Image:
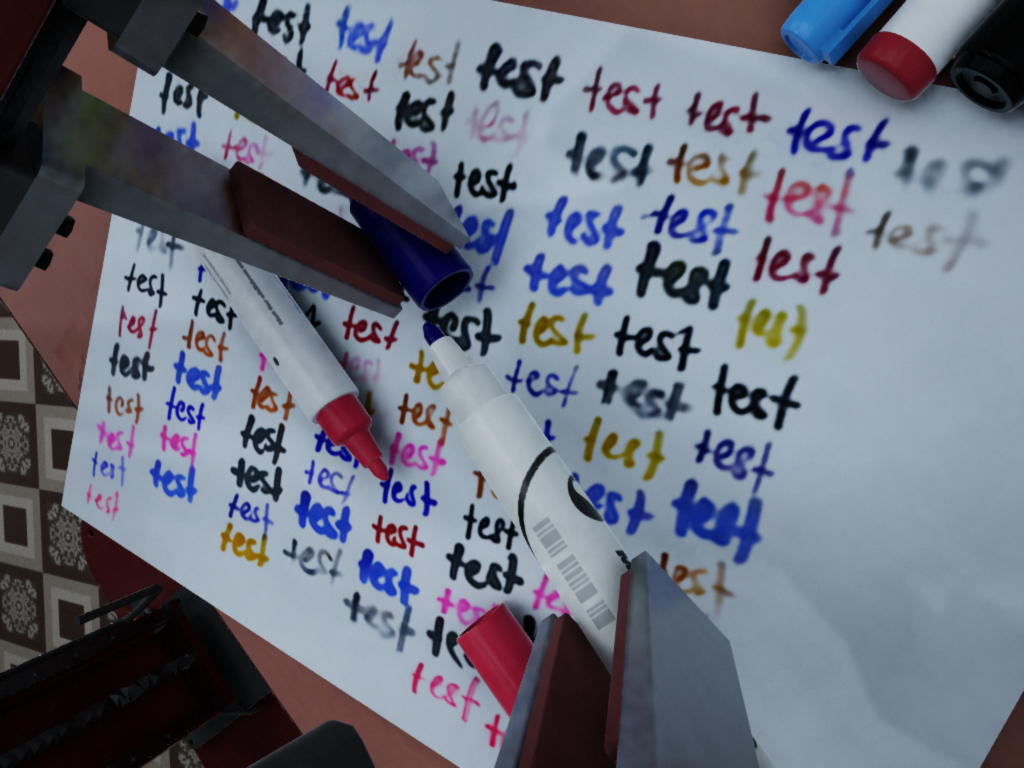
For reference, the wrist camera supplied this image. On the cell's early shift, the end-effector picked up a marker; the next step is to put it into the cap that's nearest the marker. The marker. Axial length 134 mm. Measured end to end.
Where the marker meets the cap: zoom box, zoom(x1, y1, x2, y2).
zoom(300, 220, 540, 460)
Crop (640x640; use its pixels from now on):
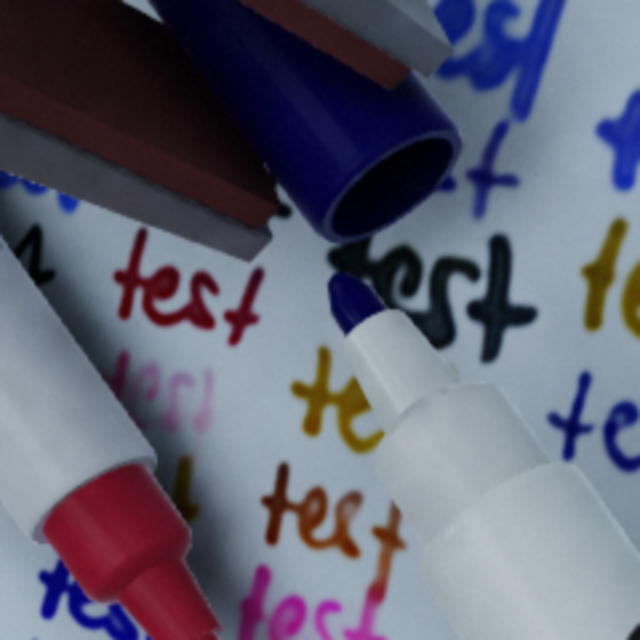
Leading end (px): x=333, y=273
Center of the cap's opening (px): x=392, y=188
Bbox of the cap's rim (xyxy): [331, 137, 453, 237]
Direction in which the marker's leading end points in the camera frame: [-0.54, -0.78, 0.30]
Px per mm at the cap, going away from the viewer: 4.1
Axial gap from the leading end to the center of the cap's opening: 6.0 mm
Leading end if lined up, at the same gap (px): x=429, y=237
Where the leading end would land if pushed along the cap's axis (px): x=295, y=221
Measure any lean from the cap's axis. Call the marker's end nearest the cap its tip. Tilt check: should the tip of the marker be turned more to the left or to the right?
left
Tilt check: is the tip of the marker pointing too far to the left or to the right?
right
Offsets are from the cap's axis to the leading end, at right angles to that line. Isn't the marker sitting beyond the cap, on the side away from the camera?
No
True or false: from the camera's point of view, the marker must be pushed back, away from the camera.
True
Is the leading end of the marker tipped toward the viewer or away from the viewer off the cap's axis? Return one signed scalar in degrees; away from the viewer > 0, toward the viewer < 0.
6
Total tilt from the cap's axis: 6 degrees
